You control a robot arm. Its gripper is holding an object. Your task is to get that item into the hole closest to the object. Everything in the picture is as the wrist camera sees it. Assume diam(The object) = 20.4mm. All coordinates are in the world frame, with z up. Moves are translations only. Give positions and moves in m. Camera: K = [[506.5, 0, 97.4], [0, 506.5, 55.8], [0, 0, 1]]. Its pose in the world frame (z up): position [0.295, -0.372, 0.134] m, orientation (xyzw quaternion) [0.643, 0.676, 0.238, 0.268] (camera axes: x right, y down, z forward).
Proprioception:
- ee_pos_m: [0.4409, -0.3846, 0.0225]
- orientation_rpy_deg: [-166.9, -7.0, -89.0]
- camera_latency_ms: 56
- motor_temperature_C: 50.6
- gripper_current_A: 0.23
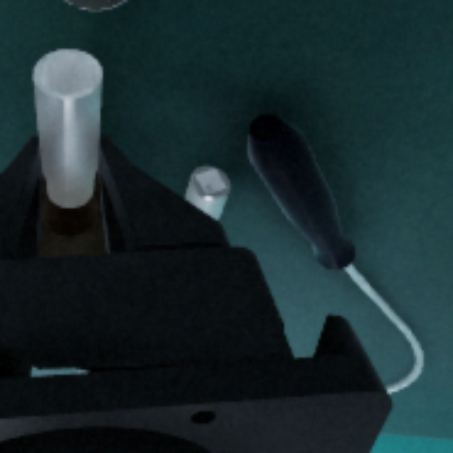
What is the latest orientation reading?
[-166.9, -7.0, -89.0]
